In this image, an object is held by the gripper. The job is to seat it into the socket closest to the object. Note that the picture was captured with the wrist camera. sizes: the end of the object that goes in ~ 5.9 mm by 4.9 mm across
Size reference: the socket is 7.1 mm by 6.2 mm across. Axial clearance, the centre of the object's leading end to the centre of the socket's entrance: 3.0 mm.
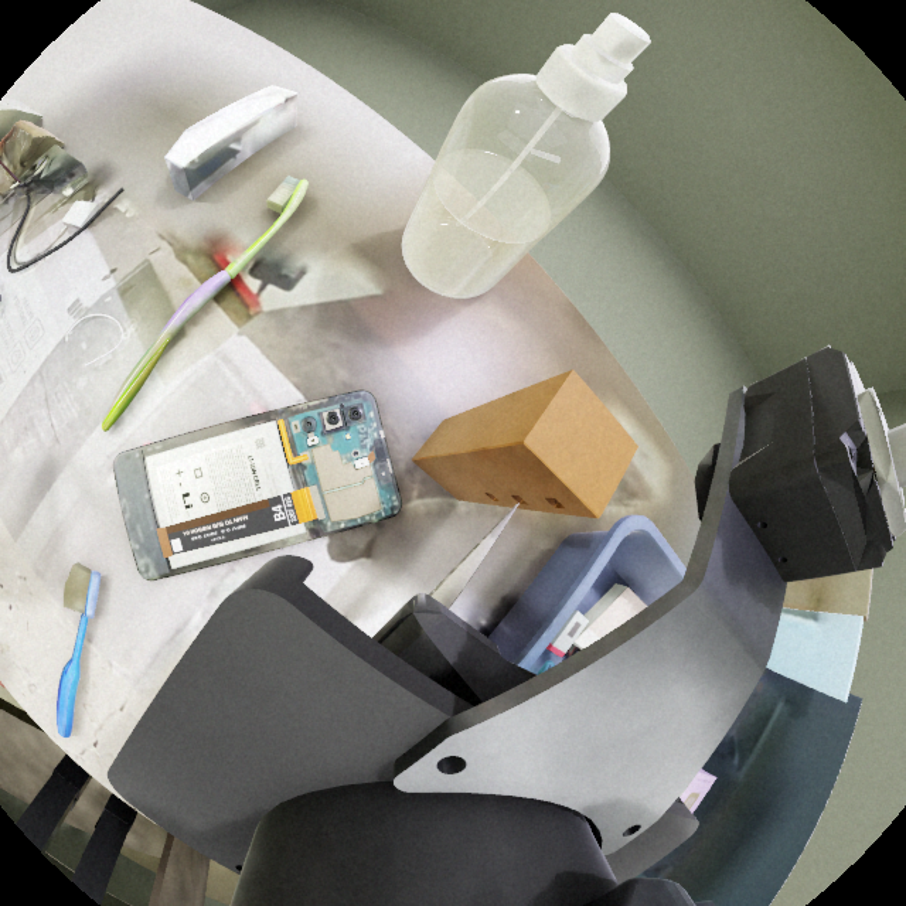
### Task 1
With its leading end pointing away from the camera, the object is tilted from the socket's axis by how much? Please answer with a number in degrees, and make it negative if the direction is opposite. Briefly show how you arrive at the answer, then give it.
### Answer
If it were straight, the object would be seen about 75° from end-on
It's seen about 75° from end-on
Its back end leans 75 - 75 = 0°
Answer: 0
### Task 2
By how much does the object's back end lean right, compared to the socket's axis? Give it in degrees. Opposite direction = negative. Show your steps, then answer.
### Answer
Leading end at (517, 504)
30 mm back along its center line: (470, 563)
If it were straight, that would be at (473, 566)
The difference has a component of 4.3 px left
At about 2.61 px/mm, that's 4.3 / 2.61 = 1.6 mm
Its back end leans asin(1.6 / 30) = 3° that way, so its leading end points right
Answer: -3
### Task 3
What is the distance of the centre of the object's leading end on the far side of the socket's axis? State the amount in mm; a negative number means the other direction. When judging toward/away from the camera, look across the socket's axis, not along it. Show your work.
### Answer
Leading end at (517, 504), socket at (519, 499)
Gap along the axis ≈ 3.0 mm
Pushed straight in, it lands at (521, 498)
Its miss has a component of 2.7 px toward the camera
Scale that way ≈ 0.7 px/mm
Offset = 2.7 / 0.7 = 3.9 mm
Answer: -3.9
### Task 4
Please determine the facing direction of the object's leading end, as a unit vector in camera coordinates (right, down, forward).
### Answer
[0.63, -0.73, 0.26]
